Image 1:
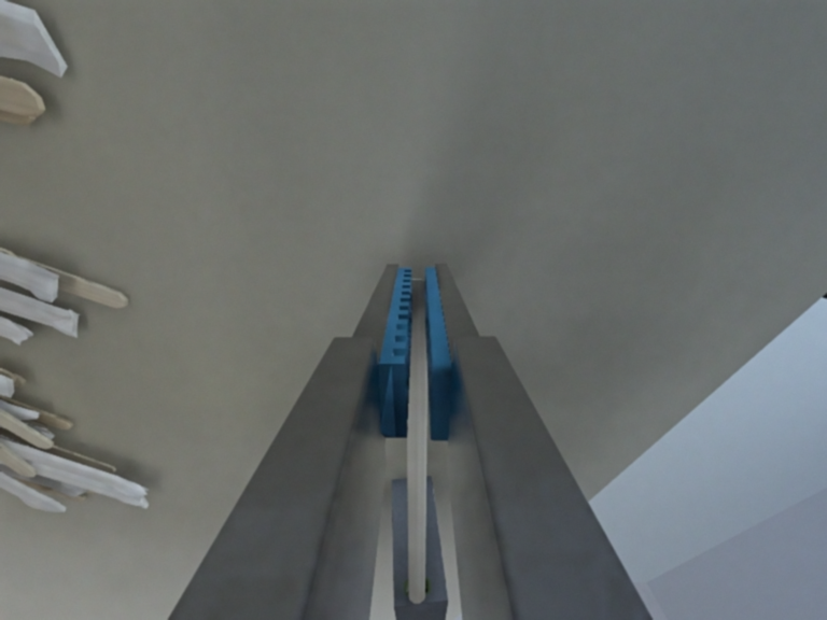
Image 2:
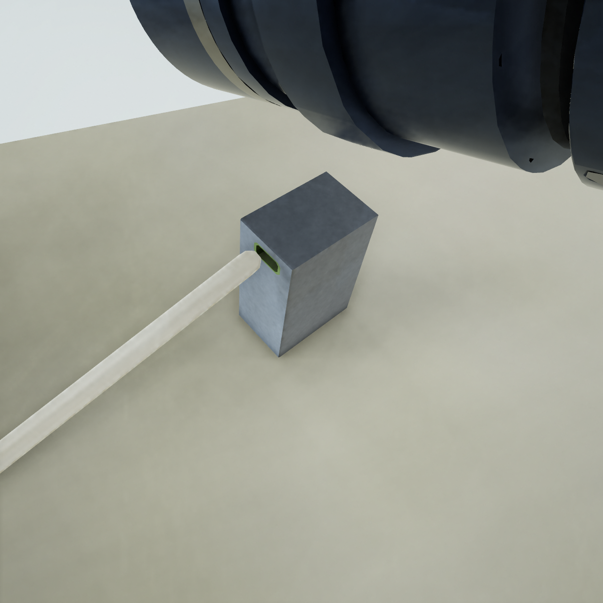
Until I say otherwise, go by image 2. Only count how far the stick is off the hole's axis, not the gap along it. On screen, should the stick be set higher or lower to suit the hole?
lower
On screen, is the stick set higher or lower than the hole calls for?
higher
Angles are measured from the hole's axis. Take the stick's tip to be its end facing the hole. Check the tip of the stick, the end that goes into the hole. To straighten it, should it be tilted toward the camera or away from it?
Away from it
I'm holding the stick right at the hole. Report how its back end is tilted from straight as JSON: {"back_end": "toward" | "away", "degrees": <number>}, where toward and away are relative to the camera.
{"back_end": "away", "degrees": 15.9}
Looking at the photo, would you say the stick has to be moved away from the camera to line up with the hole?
Yes
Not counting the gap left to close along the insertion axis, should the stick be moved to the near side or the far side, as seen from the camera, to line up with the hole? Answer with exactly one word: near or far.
far
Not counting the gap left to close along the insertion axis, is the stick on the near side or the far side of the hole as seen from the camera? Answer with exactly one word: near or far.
near
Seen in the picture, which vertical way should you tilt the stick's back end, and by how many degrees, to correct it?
Up, 6.7°
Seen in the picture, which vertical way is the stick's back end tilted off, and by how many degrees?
Down, 6.7°
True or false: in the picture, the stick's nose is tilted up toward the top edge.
True
